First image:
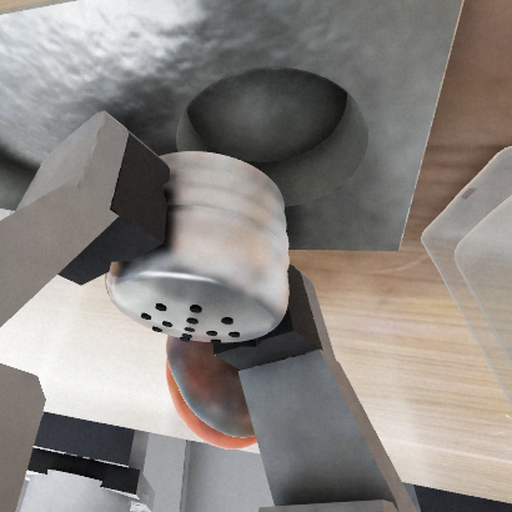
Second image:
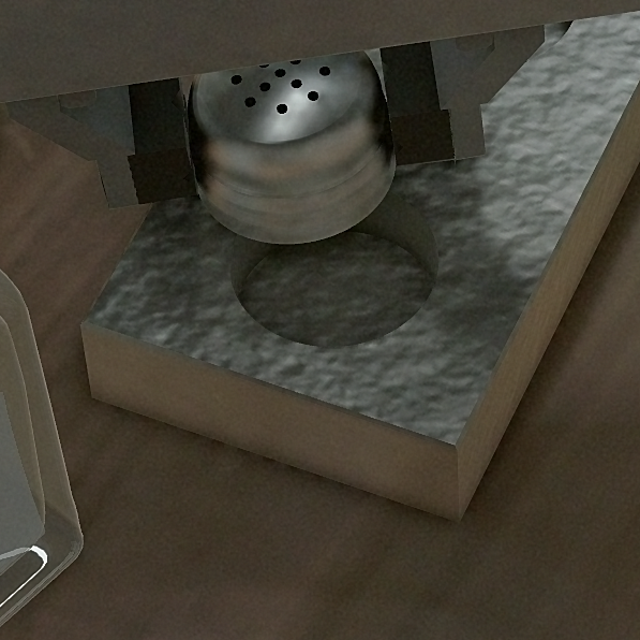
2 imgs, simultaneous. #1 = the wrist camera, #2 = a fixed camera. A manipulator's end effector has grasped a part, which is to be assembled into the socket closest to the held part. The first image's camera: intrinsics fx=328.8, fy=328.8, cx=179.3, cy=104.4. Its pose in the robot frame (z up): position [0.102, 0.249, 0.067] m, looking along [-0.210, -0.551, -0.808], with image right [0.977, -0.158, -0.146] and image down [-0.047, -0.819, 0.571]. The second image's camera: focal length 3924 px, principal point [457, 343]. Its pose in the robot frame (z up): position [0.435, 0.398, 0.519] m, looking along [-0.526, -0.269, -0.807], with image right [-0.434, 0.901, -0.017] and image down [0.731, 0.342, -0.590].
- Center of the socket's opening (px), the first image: [266, 148]
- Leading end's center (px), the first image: [202, 205]
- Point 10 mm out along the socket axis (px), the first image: [271, 191]
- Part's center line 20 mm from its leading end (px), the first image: [191, 312]
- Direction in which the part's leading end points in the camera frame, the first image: [0.14, -0.63, 0.77]
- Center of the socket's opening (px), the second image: [334, 262]
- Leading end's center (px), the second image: [295, 166]
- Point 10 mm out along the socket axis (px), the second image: [331, 223]
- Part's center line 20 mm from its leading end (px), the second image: [281, 83]
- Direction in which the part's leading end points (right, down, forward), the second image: [0.08, 0.62, 0.78]
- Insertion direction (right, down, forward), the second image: [0.02, 0.59, 0.81]
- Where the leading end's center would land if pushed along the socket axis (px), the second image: [296, 175]
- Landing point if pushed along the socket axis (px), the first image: [203, 197]

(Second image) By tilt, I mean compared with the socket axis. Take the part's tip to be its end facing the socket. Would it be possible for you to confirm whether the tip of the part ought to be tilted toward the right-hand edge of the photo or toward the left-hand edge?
It ought to be tilted toward the left-hand edge.

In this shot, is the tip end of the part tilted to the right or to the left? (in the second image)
It's tilted to the right.

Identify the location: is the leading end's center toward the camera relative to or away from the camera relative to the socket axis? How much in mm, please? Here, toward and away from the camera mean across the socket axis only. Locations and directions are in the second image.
Away, 18.4 mm

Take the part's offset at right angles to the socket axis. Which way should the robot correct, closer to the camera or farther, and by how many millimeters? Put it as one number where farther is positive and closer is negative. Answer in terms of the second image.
-18.4 mm

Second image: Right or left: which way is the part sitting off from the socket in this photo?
left

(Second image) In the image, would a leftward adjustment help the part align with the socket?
No

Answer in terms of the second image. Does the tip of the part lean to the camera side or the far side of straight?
It leans to the camera side, by 2°.
